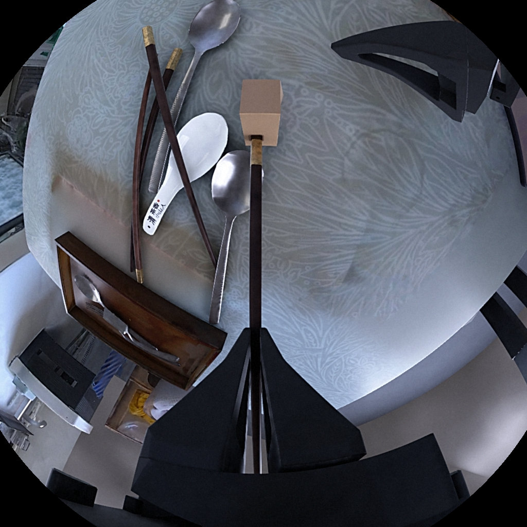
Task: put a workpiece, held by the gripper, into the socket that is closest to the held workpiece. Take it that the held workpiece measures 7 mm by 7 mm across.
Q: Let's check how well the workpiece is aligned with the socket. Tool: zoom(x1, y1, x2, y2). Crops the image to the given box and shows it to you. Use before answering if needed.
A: zoom(210, 100, 310, 200)
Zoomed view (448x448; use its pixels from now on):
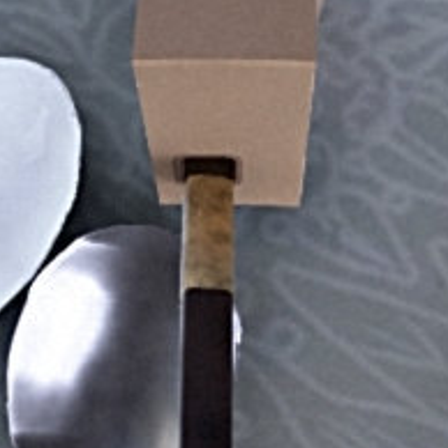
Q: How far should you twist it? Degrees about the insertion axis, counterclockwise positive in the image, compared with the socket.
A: +10
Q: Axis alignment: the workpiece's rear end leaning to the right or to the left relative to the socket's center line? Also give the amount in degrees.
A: right, 1°
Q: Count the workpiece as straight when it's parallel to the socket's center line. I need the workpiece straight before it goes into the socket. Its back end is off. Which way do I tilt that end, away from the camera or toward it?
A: Away from the camera.
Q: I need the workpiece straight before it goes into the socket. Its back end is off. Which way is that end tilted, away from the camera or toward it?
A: Toward the camera.
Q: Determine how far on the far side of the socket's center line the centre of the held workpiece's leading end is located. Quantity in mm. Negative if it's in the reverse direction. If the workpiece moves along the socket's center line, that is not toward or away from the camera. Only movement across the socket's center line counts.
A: 0.3
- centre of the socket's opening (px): [208, 170]
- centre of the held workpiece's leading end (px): [208, 186]
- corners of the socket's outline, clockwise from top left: [177, 156], [236, 157], [237, 183], [181, 183]
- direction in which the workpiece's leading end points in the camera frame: [0.00, -0.99, 0.16]
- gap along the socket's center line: 2.7 mm
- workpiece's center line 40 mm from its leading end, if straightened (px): [198, 438]
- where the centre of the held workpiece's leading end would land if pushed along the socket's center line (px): [209, 171]
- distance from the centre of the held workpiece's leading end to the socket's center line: 0.3 mm
